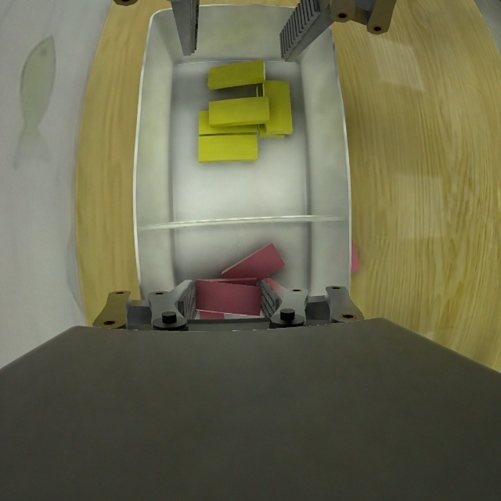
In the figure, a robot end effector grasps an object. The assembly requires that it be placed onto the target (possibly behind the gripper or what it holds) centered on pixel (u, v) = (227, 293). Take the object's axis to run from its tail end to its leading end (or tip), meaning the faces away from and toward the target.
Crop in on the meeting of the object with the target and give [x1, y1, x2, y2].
[170, 250, 290, 370]
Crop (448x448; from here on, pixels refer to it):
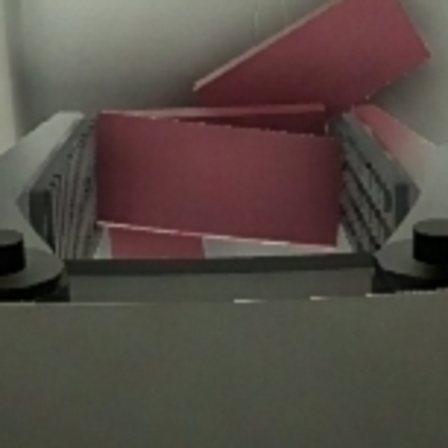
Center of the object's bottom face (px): (215, 184)
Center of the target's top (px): (214, 164)
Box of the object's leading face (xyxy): [88, 118, 341, 249]
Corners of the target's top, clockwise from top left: (97, 119), (327, 109), (329, 206), (105, 215)
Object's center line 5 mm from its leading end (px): (215, 181)
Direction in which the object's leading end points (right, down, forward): [-0.08, 0.31, 0.95]
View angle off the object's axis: 7°
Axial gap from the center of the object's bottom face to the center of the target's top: 13 mm
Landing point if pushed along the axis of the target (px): (216, 164)
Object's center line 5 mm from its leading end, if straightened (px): (215, 193)
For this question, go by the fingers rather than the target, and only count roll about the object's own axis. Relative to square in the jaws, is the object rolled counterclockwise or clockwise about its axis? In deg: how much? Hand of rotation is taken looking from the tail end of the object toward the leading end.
Clockwise, 8°
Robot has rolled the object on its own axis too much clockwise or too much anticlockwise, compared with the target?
clockwise
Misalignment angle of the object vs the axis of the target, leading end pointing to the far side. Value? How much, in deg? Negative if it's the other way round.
+25
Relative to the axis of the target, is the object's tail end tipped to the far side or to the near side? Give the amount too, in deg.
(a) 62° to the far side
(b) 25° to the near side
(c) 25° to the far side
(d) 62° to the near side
b
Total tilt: 25°
